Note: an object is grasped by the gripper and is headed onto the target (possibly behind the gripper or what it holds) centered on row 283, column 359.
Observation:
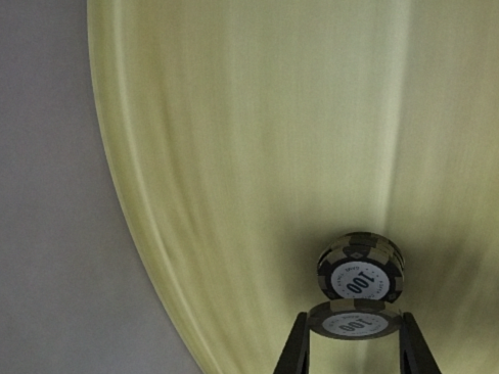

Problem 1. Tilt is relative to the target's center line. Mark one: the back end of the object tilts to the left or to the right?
right

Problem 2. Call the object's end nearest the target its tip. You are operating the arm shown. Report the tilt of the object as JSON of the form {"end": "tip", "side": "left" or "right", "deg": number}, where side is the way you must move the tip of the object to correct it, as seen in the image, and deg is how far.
{"end": "tip", "side": "right", "deg": 9}

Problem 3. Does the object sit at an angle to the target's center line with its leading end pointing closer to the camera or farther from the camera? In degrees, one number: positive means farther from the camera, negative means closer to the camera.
-15

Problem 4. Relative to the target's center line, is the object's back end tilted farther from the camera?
yes
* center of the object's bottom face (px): [354, 318]
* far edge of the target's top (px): [355, 311]
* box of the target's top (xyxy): [317, 249, 403, 311]
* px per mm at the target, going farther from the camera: 1.5
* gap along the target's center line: 19.4 mm
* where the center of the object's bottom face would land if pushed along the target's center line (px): [360, 286]
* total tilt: 18 degrees
